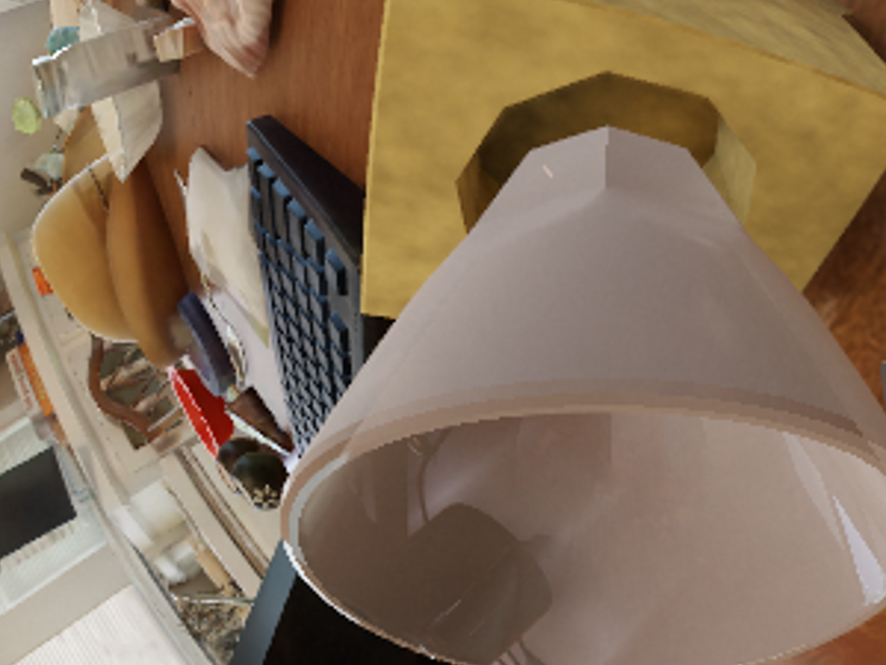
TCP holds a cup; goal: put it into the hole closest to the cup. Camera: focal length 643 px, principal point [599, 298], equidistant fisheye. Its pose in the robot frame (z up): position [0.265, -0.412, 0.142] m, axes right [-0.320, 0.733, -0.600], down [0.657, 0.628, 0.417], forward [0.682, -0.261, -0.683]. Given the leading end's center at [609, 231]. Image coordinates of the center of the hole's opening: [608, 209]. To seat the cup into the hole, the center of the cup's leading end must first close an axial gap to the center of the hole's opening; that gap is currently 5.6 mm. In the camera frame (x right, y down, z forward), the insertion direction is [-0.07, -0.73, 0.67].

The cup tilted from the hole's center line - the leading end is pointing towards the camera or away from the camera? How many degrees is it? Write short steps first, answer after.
If it were straight, the cup would be seen about 42° from end-on
It's seen about 35° from end-on
Its back end leans 42 - 35 = 7° towards the camera, so its leading end points away from the camera
Answer: Away, 7°
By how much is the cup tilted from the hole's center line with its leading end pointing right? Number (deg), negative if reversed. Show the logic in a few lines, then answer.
Leading end at [609, 231]
50 mm back along its center line: [608, 536]
If it were straight, that would be at [648, 558]
The difference has a component of 36.2 px left
At about 10.13 px/mm, that's 36.2 / 10.13 = 3.6 mm
Its back end leans asin(3.6 / 50) = 4° that way, so its leading end points right
Answer: 4
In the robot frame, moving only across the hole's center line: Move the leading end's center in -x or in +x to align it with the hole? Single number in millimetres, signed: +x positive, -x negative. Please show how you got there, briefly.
Move right ≈ 0.2 mm, along [-0.42, 0.66, -0.63]
Move away from the camera ≈ 0.2 mm, along [0.91, 0.30, -0.29]
x: 0.2 × -0.42 + 0.2 × 0.91 = 0.1 mm
Answer: 0.1
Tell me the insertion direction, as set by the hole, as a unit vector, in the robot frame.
[0.00, -0.69, -0.72]
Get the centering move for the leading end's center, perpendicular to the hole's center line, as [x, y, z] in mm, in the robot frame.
[0.1, 0.2, -0.2]
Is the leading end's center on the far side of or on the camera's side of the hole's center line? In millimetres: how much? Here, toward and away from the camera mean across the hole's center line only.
Camera's side, 0.2 mm
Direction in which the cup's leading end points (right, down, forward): [0.01, -0.65, 0.76]
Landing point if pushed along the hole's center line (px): [606, 208]
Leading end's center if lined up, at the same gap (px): [611, 232]
